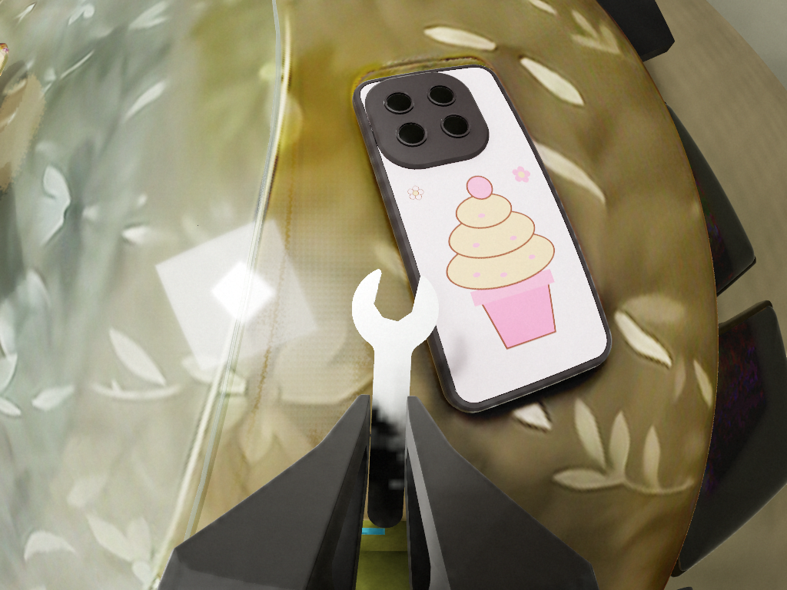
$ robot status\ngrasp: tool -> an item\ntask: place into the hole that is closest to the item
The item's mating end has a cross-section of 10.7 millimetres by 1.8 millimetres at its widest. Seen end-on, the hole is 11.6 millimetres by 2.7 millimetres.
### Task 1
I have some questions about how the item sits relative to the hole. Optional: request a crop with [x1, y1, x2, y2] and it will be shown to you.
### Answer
[290, 400, 480, 590]
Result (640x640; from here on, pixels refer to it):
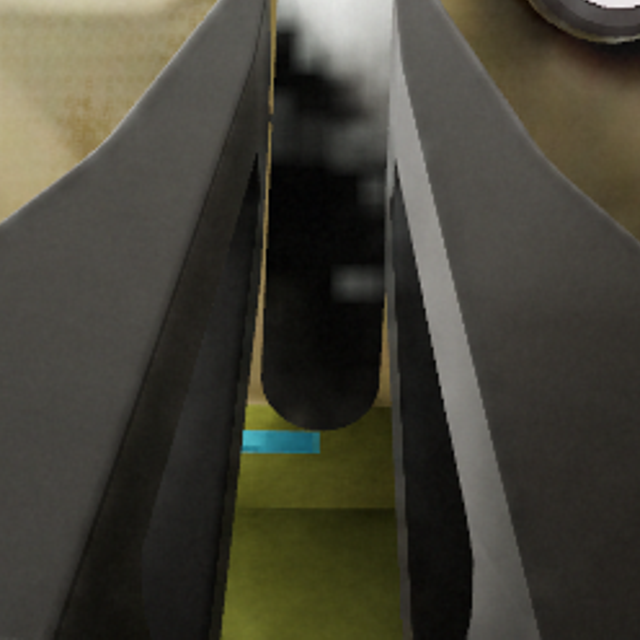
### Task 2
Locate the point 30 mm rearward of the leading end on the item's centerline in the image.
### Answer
(332, 114)
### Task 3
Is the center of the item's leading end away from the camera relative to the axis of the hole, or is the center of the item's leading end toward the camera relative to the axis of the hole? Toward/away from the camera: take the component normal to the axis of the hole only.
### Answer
Toward
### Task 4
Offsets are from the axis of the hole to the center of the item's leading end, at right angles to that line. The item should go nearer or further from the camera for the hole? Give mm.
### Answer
Further, 3 mm.
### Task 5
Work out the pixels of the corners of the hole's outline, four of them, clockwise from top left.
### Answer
(191, 429), (312, 432), (312, 452), (189, 448)
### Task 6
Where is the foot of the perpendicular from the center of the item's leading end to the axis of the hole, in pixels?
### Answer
(250, 402)
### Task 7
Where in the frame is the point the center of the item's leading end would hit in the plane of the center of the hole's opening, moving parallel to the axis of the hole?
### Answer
(317, 466)
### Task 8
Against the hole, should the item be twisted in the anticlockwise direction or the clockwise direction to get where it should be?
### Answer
anticlockwise
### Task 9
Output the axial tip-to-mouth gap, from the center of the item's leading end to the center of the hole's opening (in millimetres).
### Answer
6 mm
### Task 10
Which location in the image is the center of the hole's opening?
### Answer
(251, 441)
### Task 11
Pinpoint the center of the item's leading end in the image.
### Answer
(318, 427)
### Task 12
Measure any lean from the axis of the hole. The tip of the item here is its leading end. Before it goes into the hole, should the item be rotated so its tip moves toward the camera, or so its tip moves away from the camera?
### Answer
It should be rotated so its tip moves away from the camera.
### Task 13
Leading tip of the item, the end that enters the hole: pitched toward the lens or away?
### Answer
Toward the lens
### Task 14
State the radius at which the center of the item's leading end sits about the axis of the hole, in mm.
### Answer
7 mm
